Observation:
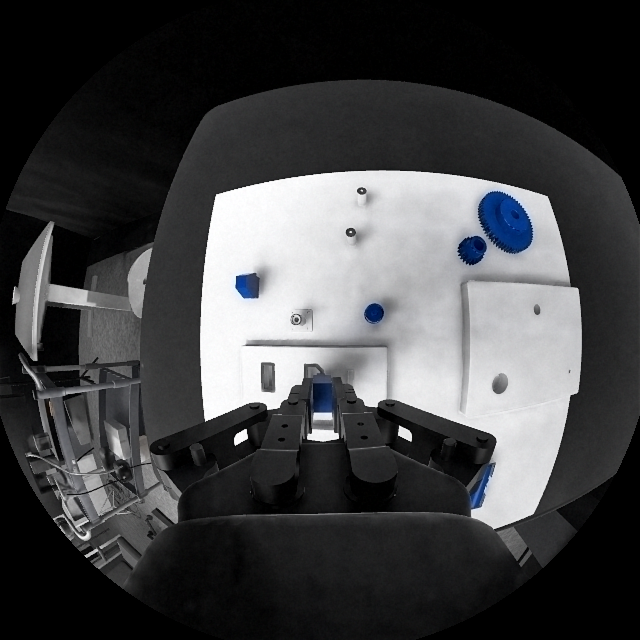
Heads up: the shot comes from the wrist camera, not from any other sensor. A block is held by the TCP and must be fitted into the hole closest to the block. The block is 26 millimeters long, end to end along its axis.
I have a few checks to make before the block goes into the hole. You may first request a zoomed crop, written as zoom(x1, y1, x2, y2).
zoom(250, 330, 350, 430)
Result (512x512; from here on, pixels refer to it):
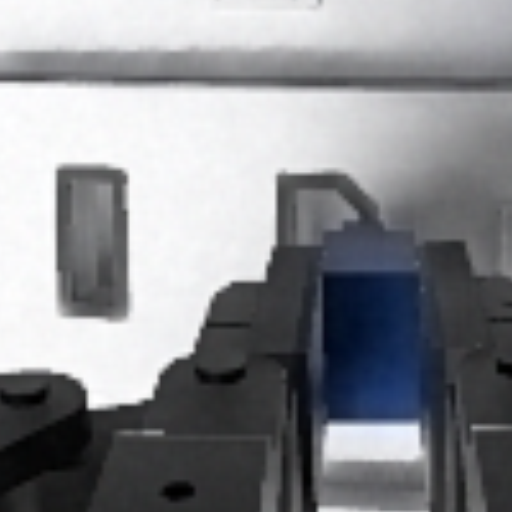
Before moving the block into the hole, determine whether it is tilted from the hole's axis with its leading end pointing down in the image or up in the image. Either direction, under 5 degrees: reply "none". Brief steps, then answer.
Leading end at (369, 275)
20 mm back along its center line: (370, 330)
If it were straight, that would be at (343, 306)
The difference has a component of 23.5 px down in the image
At about 7.51 px/mm, that's 23.5 / 7.51 = 3.1 mm
Its back end leans asin(3.1 / 20) = 9° that way, so its leading end points up in the image
=> up
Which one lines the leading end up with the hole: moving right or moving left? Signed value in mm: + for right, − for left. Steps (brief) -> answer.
Leading end at (369, 275), hole at (326, 253)
Gap along the axis ≈ 2.8 mm
Pushed straight in, it lands at (372, 271)
Its miss has a component of 46.3 px right
Scale that way ≈ 6.74 px/mm
Offset = 46.3 / 6.74 = 6.9 mm
=> -6.9
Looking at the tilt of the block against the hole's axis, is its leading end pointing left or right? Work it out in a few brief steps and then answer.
Leading end at (369, 275)
20 mm back along its center line: (370, 330)
If it were straight, that would be at (343, 306)
The difference has a component of 25.9 px right
At about 7.75 px/mm, that's 25.9 / 7.75 = 3.3 mm
Its back end leans asin(3.3 / 20) = 9° that way, so its leading end points left
=> left
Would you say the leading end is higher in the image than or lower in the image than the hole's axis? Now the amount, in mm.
lower, 2.5 mm
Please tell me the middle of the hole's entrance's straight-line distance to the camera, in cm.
17.4 cm
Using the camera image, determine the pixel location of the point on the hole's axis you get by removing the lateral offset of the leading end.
(322, 256)
